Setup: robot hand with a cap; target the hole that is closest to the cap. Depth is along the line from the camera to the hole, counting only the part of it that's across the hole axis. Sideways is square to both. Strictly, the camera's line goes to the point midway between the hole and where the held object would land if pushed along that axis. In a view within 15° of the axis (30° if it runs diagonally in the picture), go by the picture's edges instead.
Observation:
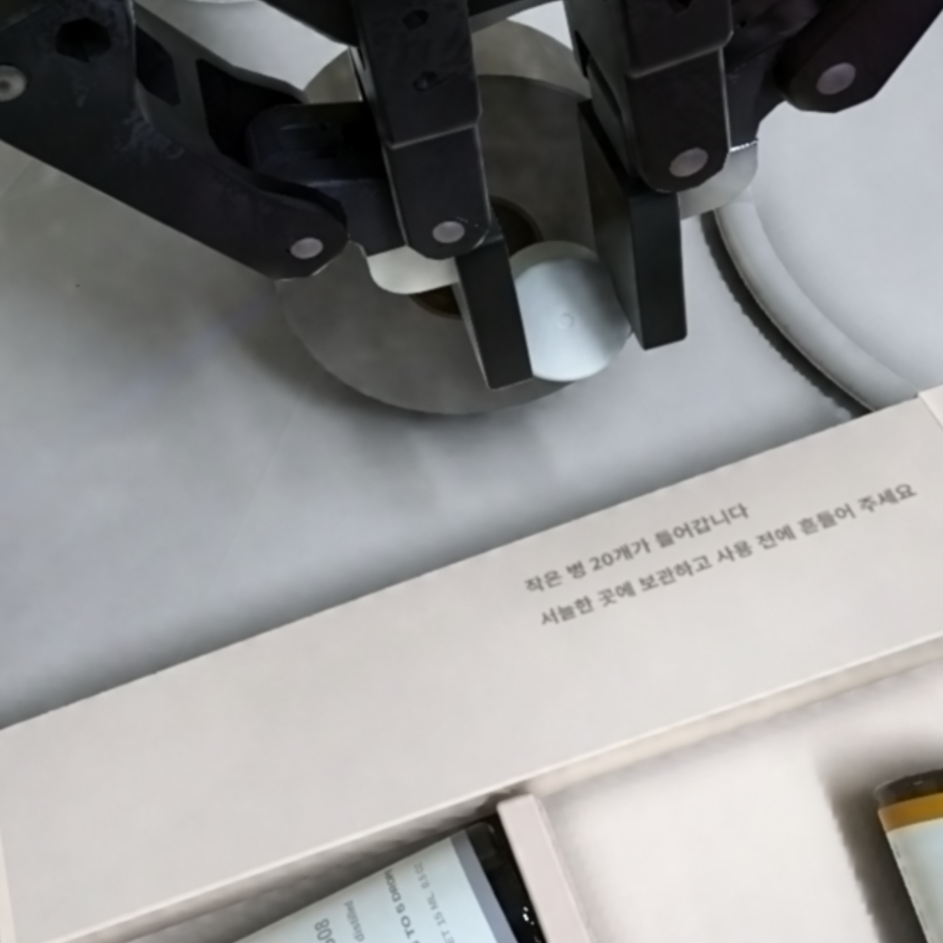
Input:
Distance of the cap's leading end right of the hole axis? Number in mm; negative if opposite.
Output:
10.8
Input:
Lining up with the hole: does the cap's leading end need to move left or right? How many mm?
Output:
left, 10.8 mm
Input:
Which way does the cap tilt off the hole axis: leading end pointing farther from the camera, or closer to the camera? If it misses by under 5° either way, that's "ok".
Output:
farther
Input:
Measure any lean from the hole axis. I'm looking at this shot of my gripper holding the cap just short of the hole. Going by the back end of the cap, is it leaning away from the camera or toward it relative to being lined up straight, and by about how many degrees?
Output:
Toward the camera, 14.3°
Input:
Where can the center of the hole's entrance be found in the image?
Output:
(470, 259)
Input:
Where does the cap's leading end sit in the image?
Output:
(552, 301)
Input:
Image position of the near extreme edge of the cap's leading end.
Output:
(531, 245)
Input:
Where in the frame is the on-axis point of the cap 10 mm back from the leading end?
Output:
(565, 321)
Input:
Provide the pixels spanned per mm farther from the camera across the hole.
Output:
4.6
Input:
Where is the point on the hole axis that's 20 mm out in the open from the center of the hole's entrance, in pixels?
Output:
(490, 320)
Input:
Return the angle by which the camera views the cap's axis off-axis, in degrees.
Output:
21.9°
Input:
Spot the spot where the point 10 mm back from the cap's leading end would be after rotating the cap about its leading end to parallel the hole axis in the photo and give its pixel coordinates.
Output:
(566, 335)
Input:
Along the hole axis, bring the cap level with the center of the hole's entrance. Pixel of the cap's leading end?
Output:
(534, 258)
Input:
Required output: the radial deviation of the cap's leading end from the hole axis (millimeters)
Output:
11.6 mm
